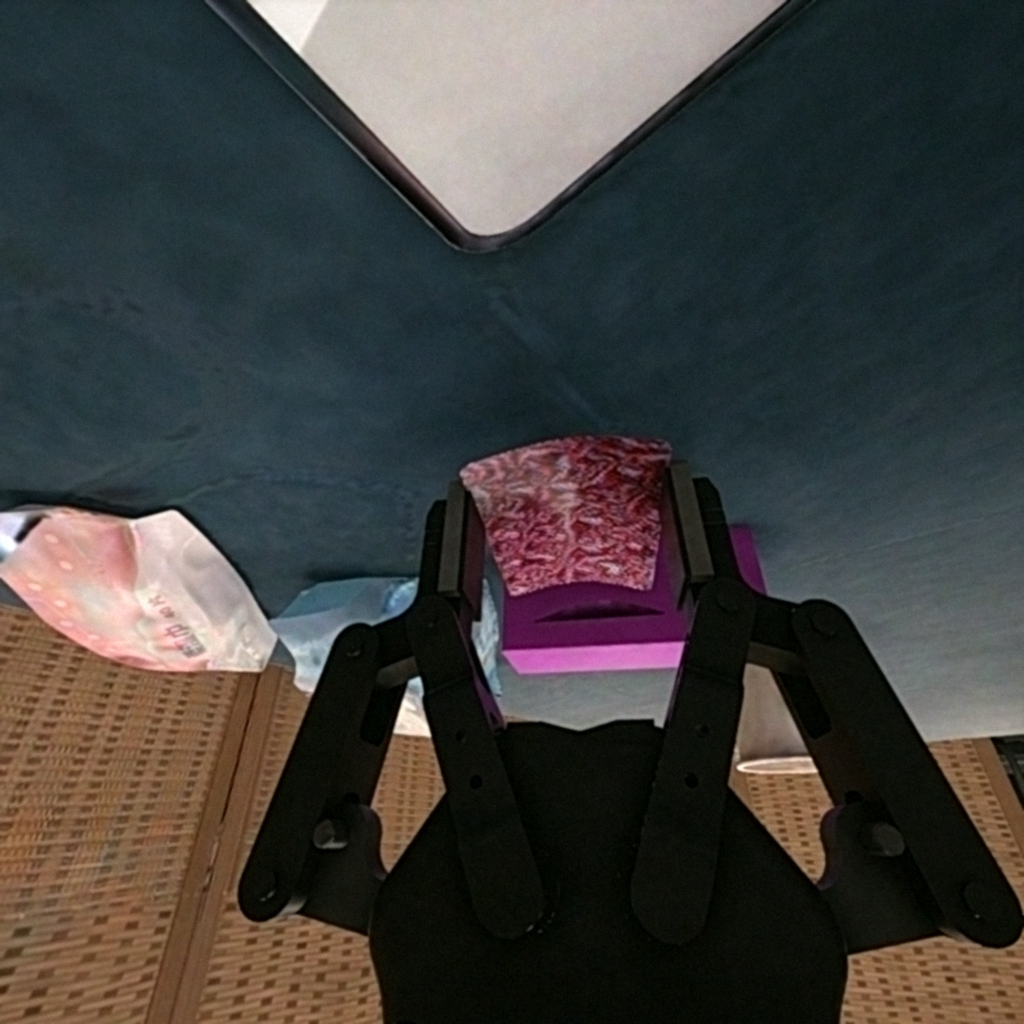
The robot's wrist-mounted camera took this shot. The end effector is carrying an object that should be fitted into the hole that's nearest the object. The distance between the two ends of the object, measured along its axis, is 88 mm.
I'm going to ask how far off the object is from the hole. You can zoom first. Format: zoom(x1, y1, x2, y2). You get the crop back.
zoom(460, 360, 730, 630)
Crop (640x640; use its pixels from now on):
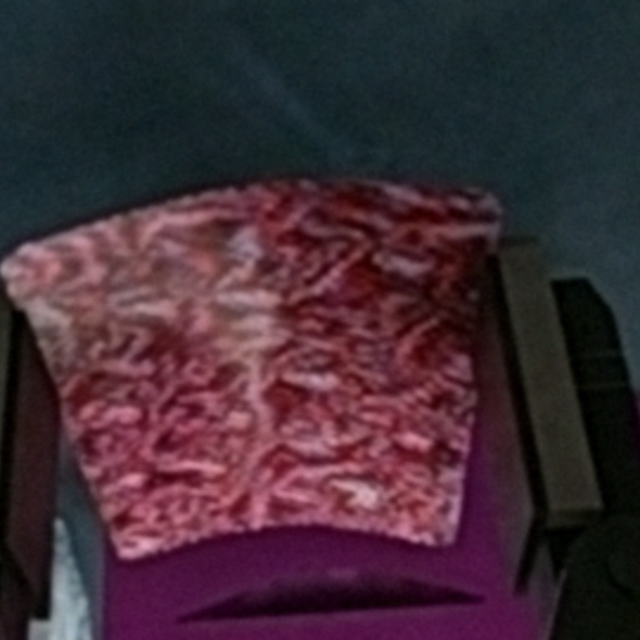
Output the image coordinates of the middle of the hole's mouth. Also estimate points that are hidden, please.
[325, 591]
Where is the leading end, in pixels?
[284, 538]
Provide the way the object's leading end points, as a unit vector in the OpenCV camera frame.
[0.16, 0.54, 0.82]
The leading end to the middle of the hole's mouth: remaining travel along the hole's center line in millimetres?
31 mm
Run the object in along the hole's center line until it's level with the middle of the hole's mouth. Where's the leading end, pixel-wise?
[303, 604]
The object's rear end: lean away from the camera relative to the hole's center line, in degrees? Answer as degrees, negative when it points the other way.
0
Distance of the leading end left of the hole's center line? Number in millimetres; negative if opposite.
5
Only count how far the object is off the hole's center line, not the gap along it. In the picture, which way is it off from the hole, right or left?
left
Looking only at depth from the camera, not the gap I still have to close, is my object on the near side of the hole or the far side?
It's on the near side.
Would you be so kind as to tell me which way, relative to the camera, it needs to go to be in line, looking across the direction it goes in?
Away from the camera
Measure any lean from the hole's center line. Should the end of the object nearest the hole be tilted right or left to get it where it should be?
right
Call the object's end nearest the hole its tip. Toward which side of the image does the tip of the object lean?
Left
